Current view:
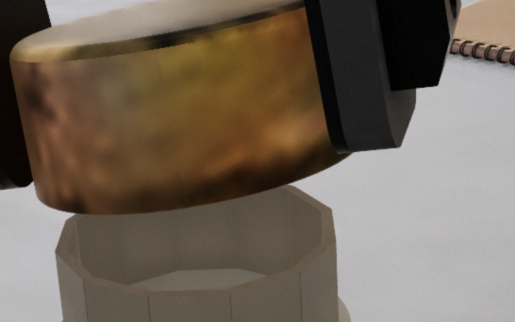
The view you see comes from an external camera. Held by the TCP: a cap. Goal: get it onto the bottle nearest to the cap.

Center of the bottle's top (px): (196, 229)
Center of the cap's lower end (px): (200, 162)
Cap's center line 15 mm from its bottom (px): (177, 42)
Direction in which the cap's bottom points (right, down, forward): [0.18, 0.96, 0.21]
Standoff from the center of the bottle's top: 8.1 mm
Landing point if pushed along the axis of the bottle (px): (204, 222)
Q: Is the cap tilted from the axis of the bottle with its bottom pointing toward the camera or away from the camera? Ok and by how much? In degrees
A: Toward, 8°
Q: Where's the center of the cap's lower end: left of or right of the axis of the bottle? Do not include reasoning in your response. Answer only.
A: Right
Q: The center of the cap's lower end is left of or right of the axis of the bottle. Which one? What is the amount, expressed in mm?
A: Right, 1.1 mm
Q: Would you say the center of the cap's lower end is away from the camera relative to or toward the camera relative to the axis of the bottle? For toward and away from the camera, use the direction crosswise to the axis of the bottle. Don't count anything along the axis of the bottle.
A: Away
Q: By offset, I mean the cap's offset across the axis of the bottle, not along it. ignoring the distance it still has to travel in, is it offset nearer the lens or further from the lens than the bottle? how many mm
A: further from the lens, 2.1 mm
